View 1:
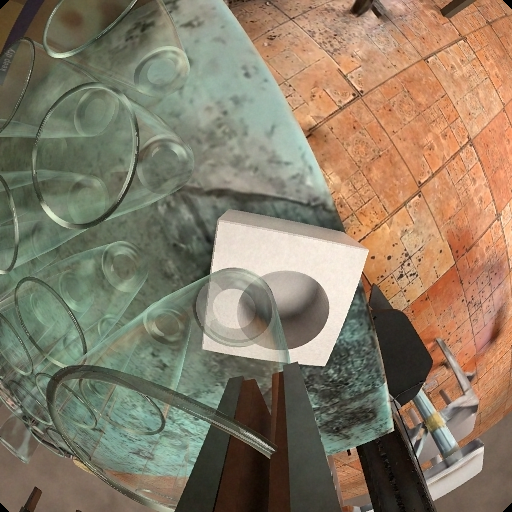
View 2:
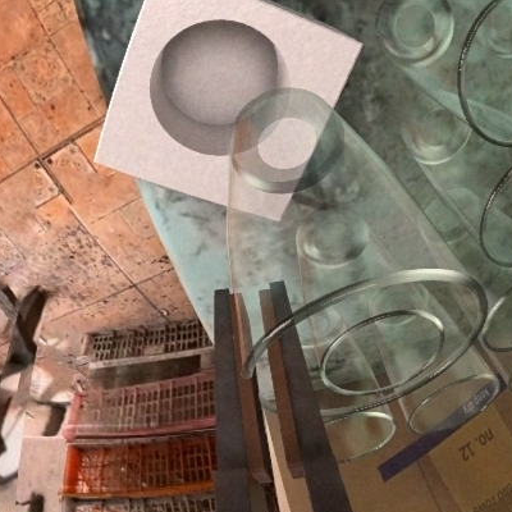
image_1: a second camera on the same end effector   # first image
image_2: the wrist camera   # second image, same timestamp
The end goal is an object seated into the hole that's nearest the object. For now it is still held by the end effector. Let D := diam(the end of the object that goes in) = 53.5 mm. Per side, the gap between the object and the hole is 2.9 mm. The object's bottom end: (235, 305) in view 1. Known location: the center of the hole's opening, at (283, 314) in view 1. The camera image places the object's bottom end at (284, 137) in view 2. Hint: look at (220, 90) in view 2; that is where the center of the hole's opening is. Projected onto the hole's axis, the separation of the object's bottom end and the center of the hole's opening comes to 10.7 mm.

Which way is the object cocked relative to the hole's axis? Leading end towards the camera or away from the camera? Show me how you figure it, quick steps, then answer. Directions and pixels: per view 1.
Leading end at (235, 305)
50 mm back along its center line: (213, 351)
If it were straight, that would be at (224, 365)
The difference has a component of 12.0 px towards the camera
At about 1.87 px/mm, that's 12.0 / 1.87 = 6.4 mm
Its rear end leans asin(6.4 / 50) = 7° that way, so its leading end points away from the camera
So: Away
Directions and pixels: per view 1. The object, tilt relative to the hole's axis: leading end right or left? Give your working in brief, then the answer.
Leading end at (235, 305)
50 mm back along its center line: (213, 351)
If it were straight, that would be at (224, 365)
The difference has a component of 9.7 px left
At about 2.5 px/mm, that's 9.7 / 2.5 = 3.9 mm
Its rear end leans asin(3.9 / 50) = 4° that way, so its leading end points right
So: Right
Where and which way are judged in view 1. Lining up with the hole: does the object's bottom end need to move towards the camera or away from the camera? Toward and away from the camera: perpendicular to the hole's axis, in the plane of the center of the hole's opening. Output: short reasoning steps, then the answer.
View 1: leading end at (235, 305), hole at (283, 314)
View 2: leading end at (284, 137), hole at (220, 90)
Let g be the gap along the axis, d the offset away from view 1's camera, and s the offset to the right in view 1
s ≈ -28.9 mm
In view 1 it looks -9.1 mm out along the axis: 0.52 g + 0.84 d + 0.15 s = -9.1
In view 2 it looks 20.0 mm out along the axis: 0.28 g - 0.94 d - 0.19 s = 20.0
Solving: g = 10.6 mm, d = -12.3 mm
So: Away
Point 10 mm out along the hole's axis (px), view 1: (285, 322)
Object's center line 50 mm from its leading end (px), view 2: (315, 214)
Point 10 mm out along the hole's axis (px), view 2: (220, 97)
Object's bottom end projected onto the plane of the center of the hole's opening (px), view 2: (281, 128)
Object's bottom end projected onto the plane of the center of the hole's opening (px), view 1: (237, 297)
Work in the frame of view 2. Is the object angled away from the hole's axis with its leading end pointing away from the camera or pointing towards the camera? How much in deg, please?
Towards, 9°
